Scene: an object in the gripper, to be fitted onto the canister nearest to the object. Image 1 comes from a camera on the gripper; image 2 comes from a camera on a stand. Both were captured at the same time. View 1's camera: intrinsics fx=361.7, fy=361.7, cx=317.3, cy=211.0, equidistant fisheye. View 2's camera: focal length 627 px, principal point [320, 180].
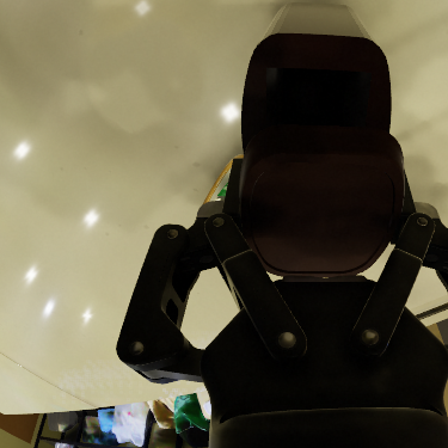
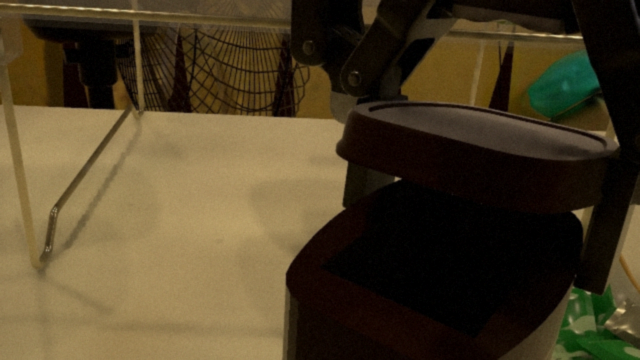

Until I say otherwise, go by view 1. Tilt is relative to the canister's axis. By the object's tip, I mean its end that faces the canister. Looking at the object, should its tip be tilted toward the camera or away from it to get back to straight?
away
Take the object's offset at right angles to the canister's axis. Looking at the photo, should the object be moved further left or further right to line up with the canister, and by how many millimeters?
Further left, 1 mm
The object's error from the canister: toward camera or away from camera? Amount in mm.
Away from camera, 29 mm.
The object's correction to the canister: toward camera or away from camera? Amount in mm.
Toward camera, 29 mm.
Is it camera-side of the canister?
No.
